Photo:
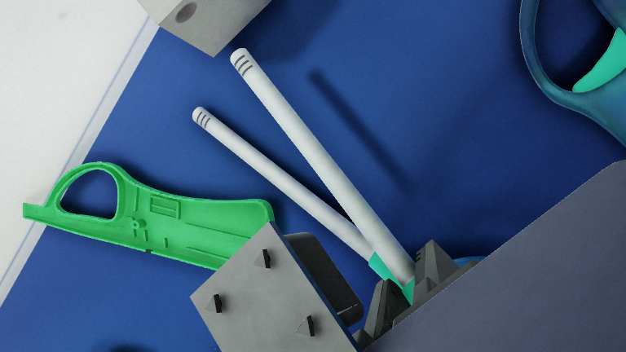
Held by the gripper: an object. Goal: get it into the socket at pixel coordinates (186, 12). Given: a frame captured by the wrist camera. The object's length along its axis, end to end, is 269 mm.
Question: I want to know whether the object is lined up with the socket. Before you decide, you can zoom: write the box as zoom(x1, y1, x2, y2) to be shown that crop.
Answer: zoom(150, 0, 300, 150)
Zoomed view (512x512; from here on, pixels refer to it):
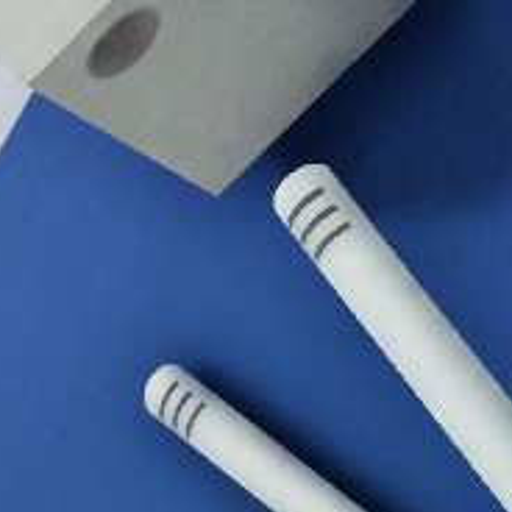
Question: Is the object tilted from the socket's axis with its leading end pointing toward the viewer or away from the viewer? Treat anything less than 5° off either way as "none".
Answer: none
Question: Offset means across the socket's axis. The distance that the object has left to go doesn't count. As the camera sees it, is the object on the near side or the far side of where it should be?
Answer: the far side
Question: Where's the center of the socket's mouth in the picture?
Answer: (125, 43)
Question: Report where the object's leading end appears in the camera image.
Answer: (296, 182)
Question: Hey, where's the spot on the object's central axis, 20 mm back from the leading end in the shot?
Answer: (401, 308)
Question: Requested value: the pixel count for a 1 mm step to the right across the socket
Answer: 9.1
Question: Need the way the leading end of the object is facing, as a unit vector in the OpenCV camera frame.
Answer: [-0.62, -0.76, 0.21]
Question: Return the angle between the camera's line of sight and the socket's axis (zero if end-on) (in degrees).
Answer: 57.8
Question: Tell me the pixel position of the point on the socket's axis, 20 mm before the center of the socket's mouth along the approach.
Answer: (233, 172)
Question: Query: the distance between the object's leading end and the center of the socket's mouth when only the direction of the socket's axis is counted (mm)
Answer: 19
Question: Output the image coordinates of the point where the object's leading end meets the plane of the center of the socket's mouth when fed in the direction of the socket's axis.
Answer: (196, 64)
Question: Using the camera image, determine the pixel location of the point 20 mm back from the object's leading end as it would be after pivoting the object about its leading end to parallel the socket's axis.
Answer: (403, 308)
